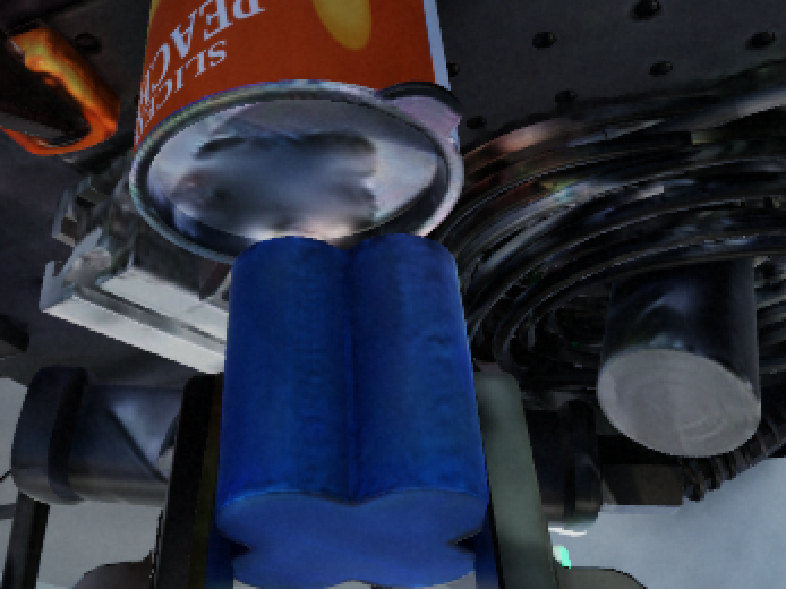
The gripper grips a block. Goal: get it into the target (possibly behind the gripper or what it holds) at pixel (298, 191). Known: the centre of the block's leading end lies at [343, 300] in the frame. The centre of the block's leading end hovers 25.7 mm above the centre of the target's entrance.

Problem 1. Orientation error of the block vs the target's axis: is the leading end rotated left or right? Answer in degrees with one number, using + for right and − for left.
+0.3
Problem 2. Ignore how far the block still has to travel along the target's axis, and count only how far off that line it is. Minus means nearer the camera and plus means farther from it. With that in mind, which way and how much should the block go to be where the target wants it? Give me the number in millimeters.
+5.3 mm
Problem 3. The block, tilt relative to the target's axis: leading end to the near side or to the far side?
far side
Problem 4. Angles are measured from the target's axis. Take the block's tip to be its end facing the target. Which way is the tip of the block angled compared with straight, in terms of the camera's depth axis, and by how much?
Away from the camera, 8.1°
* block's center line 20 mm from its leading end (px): [347, 410]
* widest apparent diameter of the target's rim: 297 px
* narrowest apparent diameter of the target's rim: 164 px
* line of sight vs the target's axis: 56.9°
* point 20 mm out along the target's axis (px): [298, 285]
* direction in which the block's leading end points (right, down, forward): [-0.02, -0.69, 0.72]
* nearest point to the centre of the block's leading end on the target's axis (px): [299, 314]
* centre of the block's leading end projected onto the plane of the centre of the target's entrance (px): [338, 175]
